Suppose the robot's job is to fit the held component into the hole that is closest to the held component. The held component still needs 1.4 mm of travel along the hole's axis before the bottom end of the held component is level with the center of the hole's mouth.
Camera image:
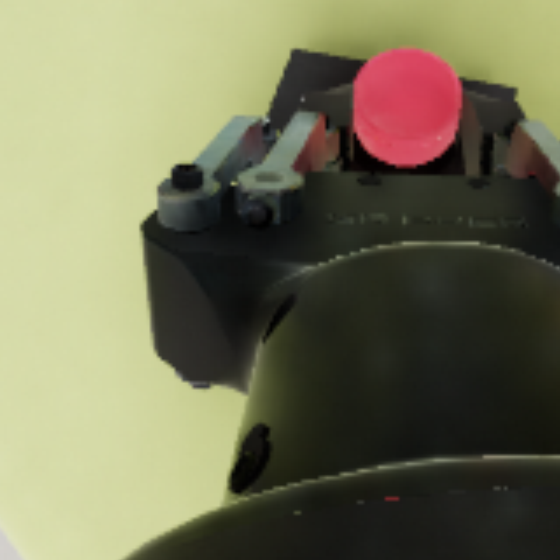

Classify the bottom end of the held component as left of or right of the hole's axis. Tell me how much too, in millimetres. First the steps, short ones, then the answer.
Lower end at (405, 122), hole at (402, 133)
Gap along the axis ≈ 1.4 mm
Pushed straight in, it lands at (405, 125)
Its miss has a component of 2.4 px right
Scale that way ≈ 3.23 px/mm
Offset = 2.4 / 3.23 = 0.7 mm
Answer: 0.7 mm right
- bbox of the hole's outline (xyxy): [345, 87, 460, 182]
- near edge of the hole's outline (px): (401, 182)
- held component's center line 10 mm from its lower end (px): (406, 106)
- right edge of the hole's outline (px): (460, 135)
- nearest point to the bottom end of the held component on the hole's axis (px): (402, 130)
